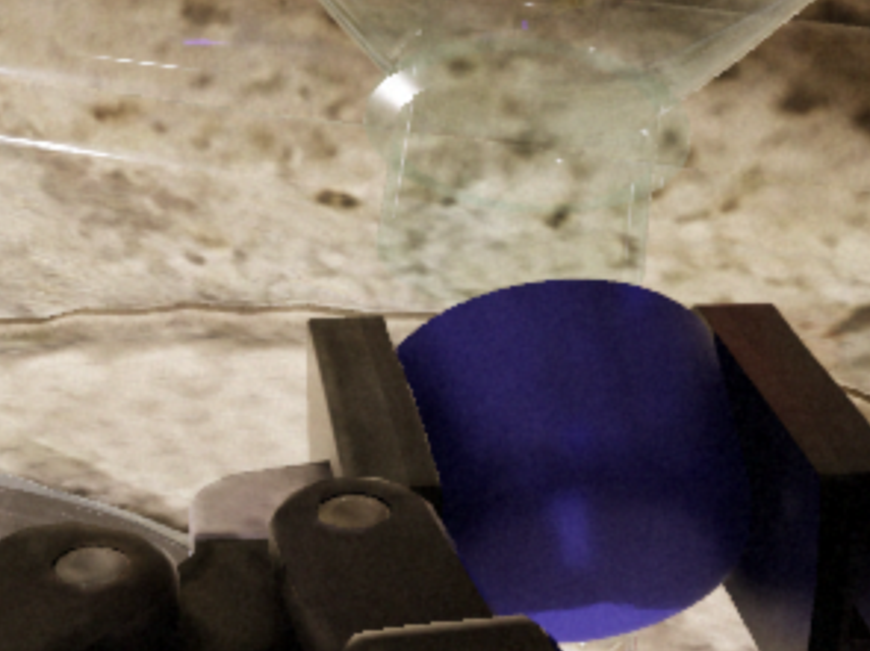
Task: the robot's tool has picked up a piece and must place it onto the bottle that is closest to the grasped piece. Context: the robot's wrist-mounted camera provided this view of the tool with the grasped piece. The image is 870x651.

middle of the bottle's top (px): (508,260)
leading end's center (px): (543,385)
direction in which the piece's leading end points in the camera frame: [-0.02, -0.76, 0.64]
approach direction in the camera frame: [0.19, -0.90, 0.40]
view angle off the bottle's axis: 64°
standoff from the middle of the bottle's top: 0.013 m
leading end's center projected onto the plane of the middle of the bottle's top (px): (556,262)
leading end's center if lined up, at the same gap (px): (493,382)
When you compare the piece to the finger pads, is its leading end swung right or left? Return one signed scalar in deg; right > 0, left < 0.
0
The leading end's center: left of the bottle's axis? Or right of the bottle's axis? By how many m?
right, 0.005 m
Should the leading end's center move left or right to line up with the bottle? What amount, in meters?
left, 0.005 m
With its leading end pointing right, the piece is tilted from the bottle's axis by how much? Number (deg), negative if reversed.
-14
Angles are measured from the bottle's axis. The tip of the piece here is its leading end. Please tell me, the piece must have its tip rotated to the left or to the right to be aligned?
To the right.
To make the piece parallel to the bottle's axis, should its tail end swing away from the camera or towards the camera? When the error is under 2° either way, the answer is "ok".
away
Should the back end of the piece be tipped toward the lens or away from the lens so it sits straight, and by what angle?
Away from the lens, 15°
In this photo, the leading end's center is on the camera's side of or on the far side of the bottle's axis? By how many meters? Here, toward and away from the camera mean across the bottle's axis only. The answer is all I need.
camera's side, 0.001 m
